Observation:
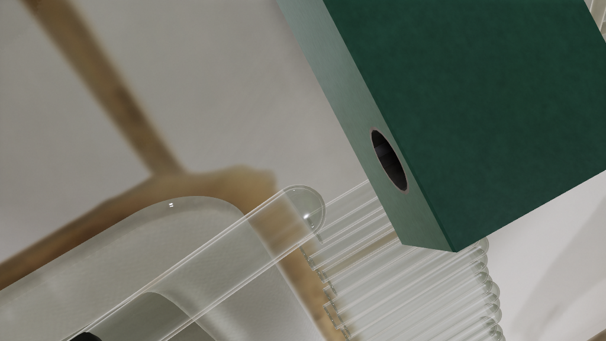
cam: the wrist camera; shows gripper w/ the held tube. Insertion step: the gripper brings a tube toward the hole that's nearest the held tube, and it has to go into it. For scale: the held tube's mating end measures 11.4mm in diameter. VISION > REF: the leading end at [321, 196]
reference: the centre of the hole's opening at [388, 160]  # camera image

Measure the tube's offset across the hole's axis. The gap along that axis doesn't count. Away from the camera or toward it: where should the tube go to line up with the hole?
Toward it

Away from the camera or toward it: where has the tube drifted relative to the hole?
Away from it

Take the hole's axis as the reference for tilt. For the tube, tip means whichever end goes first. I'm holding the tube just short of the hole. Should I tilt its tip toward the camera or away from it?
Away from the camera.

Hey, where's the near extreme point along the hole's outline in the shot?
[397, 156]

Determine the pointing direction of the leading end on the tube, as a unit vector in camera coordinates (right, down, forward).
[0.82, -0.57, 0.07]

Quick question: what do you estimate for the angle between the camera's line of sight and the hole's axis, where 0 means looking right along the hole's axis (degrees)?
75°

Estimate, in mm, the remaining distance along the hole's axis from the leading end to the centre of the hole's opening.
15.0 mm

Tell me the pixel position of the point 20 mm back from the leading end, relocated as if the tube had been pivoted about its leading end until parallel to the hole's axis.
[233, 242]

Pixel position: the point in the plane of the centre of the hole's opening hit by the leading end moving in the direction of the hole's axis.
[385, 162]
